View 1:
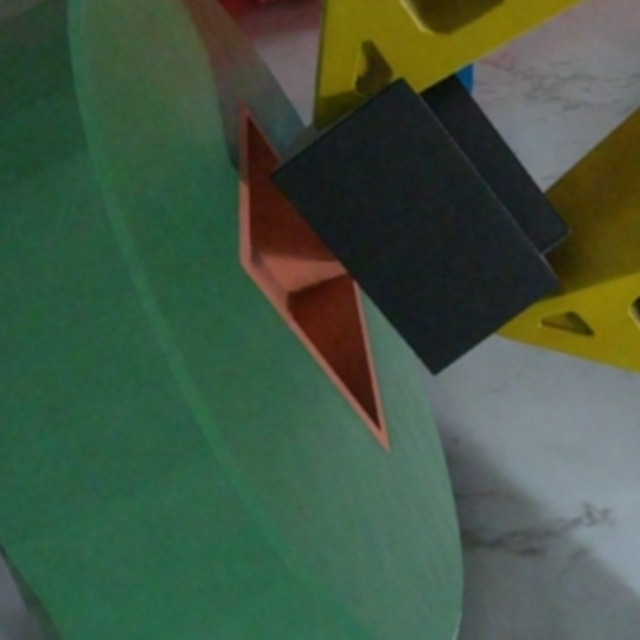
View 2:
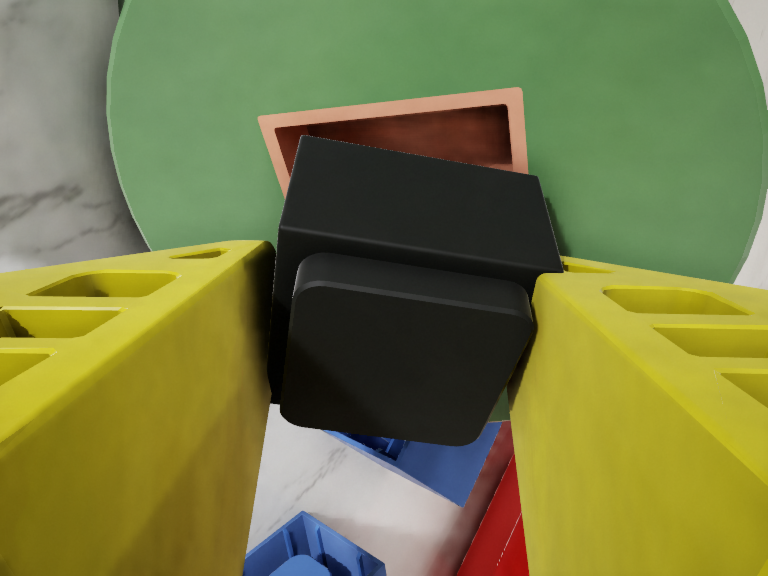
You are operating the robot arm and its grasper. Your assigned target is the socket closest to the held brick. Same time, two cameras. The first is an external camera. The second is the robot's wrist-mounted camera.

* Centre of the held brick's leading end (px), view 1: (358, 241)
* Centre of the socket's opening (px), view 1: (311, 267)
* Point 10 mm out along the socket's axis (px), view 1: (377, 236)
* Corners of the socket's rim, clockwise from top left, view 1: (246, 113), (351, 269), (381, 434), (250, 263)
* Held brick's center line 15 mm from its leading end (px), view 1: (446, 176)
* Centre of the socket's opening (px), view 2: (405, 219)
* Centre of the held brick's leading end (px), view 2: (398, 247)
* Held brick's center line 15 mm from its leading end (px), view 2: (397, 322)
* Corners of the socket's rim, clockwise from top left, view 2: (273, 127), (507, 103), (524, 301), (331, 303)
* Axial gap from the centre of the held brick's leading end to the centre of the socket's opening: 7.4 mm
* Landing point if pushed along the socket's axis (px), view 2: (408, 219)
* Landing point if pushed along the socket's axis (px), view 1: (310, 264)
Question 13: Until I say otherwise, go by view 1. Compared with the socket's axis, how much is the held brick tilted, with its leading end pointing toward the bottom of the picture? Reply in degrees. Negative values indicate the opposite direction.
11
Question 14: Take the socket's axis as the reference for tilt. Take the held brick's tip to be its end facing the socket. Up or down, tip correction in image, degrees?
Up 11°
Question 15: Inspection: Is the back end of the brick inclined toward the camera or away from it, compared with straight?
The back end is inclined 2° toward the camera.
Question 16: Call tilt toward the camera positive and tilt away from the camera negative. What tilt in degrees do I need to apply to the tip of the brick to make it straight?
+2°
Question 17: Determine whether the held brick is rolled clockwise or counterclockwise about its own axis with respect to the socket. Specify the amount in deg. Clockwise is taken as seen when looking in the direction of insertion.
23° clockwise
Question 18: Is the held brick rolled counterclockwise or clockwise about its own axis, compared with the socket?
Clockwise
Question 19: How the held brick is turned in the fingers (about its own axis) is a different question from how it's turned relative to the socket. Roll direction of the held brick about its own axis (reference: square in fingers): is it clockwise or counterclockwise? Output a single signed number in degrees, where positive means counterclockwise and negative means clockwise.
-11
